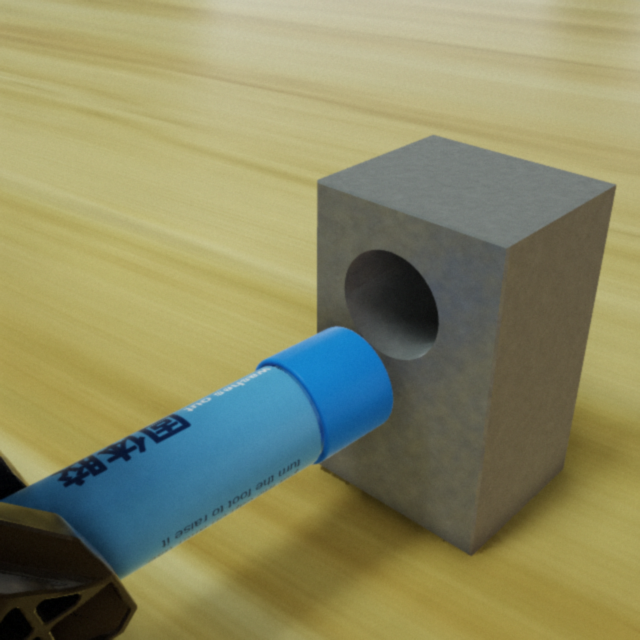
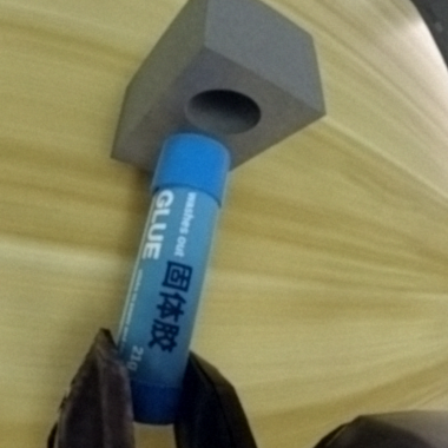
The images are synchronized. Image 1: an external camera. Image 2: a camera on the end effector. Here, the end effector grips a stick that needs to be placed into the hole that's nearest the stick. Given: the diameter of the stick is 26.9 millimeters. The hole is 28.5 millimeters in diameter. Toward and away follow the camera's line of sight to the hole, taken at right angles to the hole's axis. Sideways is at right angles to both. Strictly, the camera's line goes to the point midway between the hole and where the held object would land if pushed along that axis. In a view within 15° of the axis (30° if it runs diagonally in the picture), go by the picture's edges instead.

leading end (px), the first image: [355, 375]
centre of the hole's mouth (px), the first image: [389, 305]
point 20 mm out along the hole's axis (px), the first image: [333, 337]
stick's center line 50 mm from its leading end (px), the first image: [179, 473]
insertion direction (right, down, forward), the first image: [0.68, -0.37, 0.63]
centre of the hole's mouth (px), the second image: [223, 113]
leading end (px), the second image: [196, 153]
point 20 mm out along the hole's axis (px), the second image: [220, 159]
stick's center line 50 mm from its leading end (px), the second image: [167, 277]
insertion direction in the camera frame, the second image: [0.10, -0.95, 0.29]
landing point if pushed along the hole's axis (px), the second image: [198, 130]
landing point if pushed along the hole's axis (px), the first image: [383, 358]

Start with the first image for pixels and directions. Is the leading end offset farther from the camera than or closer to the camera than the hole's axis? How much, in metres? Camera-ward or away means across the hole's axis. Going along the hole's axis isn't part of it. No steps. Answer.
farther, 0.0116 m

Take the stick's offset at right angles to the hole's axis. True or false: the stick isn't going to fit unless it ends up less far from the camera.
True

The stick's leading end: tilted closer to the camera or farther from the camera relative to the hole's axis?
closer

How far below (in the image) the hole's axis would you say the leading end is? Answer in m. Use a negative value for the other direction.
0.0101

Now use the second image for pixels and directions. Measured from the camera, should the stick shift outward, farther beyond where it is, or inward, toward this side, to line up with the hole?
Inward

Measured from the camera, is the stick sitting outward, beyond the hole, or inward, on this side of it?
Outward
